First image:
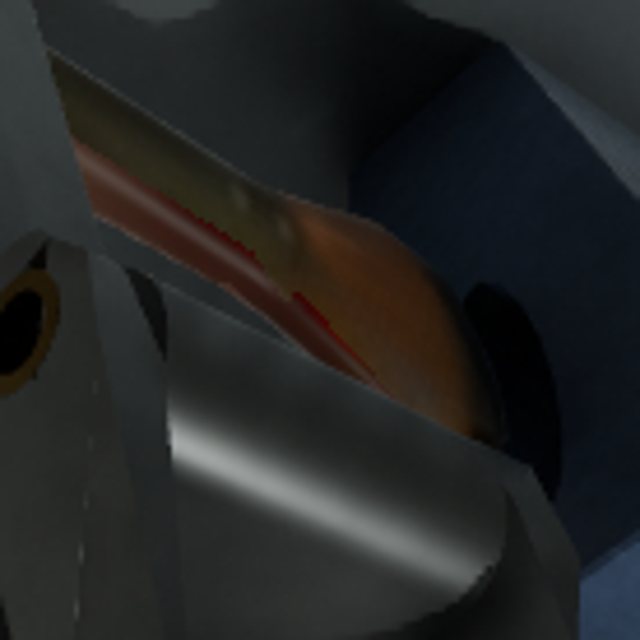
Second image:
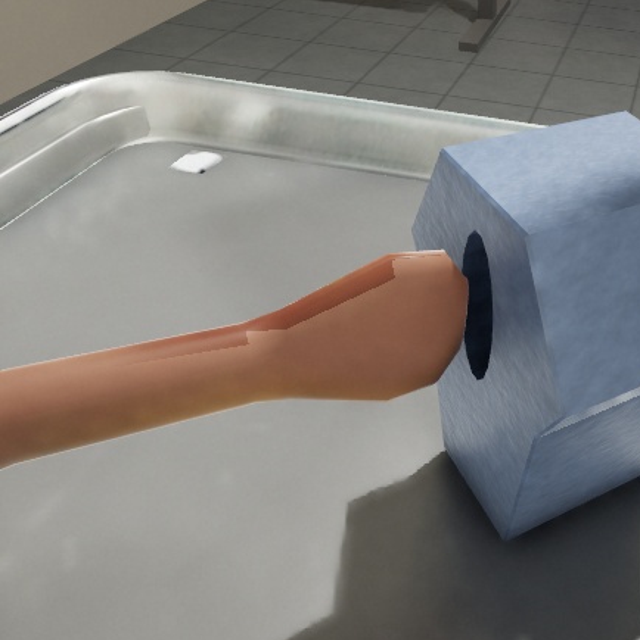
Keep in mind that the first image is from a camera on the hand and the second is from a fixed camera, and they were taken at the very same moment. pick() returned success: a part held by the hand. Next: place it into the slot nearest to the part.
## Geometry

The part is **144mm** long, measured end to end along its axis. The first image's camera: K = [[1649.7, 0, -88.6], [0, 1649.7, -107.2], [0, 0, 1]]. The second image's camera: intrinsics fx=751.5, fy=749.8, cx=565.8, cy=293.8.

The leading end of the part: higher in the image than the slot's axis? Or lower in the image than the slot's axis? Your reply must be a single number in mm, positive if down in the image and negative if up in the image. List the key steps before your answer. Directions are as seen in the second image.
Leading end at x=462, y=315, slot at x=476, y=310
Gap along the axis ≈ 3.0 mm
Pushed straight in, it lands at x=477, y=310
Its miss has a component of 0.6 px down in the image
Scale that way ≈ 5.35 px/mm
Offset = 0.6 / 5.35 = 0.1 mm
=> +0.1

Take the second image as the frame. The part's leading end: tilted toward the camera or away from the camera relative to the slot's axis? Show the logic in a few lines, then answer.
If it were straight, the part would be seen about 70° from end-on
It's seen about 67° from end-on
Its rear end leans 70 - 67 = 3° toward the camera, so its leading end points away from the camera
=> away

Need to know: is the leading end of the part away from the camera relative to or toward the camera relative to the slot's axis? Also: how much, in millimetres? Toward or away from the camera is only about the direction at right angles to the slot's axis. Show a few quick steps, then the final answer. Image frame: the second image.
The second image: leading end at x=462, y=315, slot at x=476, y=310
The first image: leading end at x=483, y=381, slot at x=505, y=391
Let g be the gap along the axis, d the offset away from the second image's camera, and s the offset downward in the second image
s ≈ 0.1 mm
In the second image it looks 2.7 mm out along the axis: 0.93 g + 0.36 d = 2.7
In the first image it looks 0.4 mm across the axis (down is positive): -0.97 d + 0.25 s = 0.4
Solving: g = 3.1 mm, d = -0.4 mm
=> toward, 0.4 mm
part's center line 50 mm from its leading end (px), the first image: x=135, y=171
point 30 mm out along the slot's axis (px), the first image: x=298, y=255
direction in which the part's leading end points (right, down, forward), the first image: [0.81, 0.51, 0.28]
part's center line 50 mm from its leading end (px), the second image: x=160, y=383
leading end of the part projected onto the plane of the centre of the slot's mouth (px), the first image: x=503, y=394

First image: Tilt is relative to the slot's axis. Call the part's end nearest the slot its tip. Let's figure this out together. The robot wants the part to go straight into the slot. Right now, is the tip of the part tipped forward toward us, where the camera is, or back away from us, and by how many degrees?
Back away from us, 5 degrees.

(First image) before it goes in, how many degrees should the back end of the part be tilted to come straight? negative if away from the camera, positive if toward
-5°

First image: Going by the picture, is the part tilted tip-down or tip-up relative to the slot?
tip-up

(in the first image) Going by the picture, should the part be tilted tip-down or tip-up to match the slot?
tip-down
